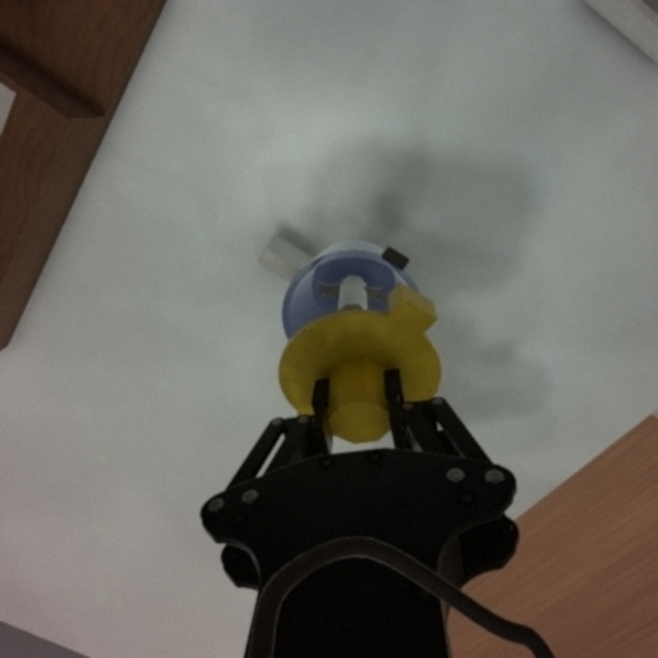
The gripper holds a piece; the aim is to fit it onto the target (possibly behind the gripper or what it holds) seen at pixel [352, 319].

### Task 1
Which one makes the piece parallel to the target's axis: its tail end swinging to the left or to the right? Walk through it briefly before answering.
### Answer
Leading end at (358, 360)
30 mm back along its center line: (360, 411)
If it were straight, that would be at (358, 399)
The difference has a component of 2.2 px to the right
At about 2.56 px/mm, that's 2.2 / 2.56 = 0.9 mm
Its tail end leans asin(0.9 / 30) = 2° that way, so its leading end points to the left
=> left
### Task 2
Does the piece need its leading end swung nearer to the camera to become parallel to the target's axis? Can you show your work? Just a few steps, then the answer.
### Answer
If it were straight, the piece would be seen about 30° from end-on
It's seen about 42° from end-on
Its tail end leans 42 - 30 = 12° further from the camera, so its leading end points nearer to the camera
=> no
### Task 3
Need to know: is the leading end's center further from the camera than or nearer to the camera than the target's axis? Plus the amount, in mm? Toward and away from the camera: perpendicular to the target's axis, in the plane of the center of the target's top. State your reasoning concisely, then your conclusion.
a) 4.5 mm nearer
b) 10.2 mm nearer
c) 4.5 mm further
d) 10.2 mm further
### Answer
Leading end at (358, 360), target at (352, 319)
Gap along the axis ≈ 20.9 mm
Pushed straight on, it lands at (358, 338)
Its miss has a component of 18.9 px further from the camera
Scale that way ≈ 1.86 px/mm
Offset = 18.9 / 1.86 = 10.2 mm
=> d
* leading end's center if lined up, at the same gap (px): (351, 340)
